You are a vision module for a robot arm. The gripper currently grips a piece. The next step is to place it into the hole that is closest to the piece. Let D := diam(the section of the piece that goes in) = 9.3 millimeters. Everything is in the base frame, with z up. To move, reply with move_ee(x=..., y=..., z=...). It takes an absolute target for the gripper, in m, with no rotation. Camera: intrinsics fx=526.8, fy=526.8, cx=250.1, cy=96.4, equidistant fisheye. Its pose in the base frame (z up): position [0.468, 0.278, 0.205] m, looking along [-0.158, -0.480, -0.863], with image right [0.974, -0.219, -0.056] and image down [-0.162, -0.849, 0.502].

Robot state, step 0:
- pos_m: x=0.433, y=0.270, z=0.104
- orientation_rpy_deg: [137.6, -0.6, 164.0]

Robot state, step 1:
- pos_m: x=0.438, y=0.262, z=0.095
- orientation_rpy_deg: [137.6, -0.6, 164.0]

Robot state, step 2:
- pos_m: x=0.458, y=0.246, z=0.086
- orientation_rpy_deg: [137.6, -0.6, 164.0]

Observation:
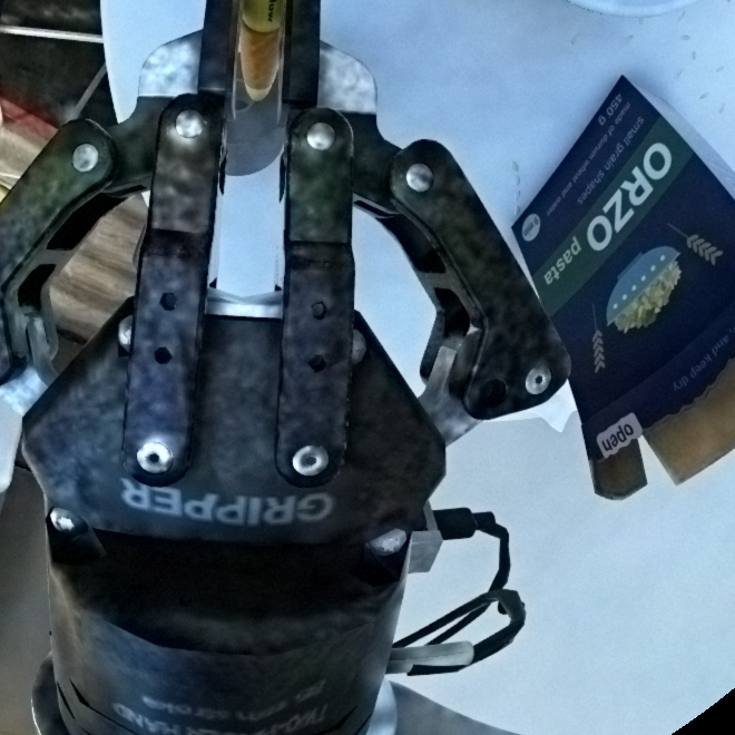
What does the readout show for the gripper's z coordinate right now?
0.086 m
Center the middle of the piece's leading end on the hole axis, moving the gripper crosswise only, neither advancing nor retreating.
move_ee(x=0.451, y=0.248, z=0.086)
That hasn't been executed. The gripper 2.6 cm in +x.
move_ee(x=0.484, y=0.246, z=0.086)
